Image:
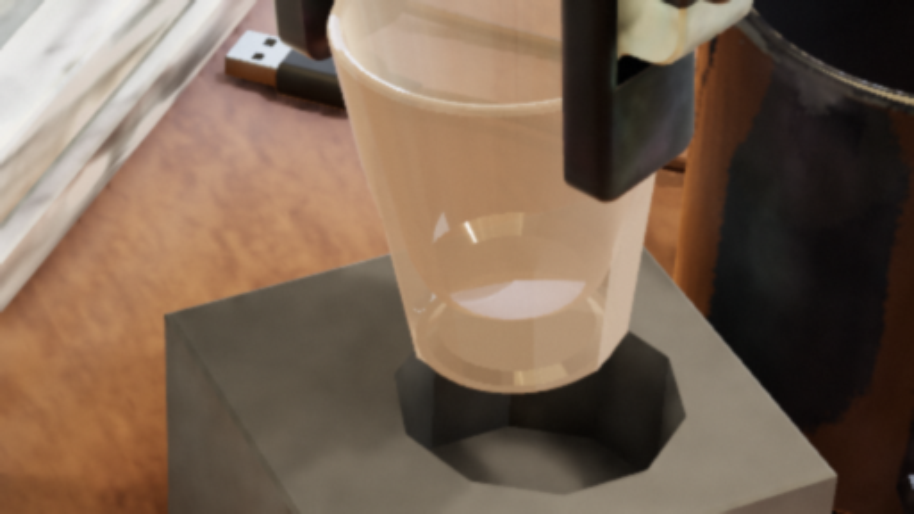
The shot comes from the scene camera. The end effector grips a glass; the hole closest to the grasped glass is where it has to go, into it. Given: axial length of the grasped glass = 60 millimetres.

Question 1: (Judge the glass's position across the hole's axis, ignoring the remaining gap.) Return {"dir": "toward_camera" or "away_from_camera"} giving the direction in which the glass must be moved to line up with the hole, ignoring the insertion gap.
{"dir": "toward_camera"}
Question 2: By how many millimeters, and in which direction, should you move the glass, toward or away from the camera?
5.5 mm toward the camera
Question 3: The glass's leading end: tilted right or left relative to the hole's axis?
Right
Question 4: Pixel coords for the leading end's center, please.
(517, 330)
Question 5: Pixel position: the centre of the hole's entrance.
(539, 395)
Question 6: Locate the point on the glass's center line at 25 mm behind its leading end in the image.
(512, 203)
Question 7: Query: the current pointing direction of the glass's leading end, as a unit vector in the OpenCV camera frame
[0.04, 0.81, 0.58]
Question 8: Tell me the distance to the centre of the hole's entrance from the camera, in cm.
51.6 cm
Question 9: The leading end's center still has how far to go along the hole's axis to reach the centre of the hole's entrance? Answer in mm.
8.7 mm
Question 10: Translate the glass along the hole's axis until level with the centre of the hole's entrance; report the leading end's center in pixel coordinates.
(514, 371)
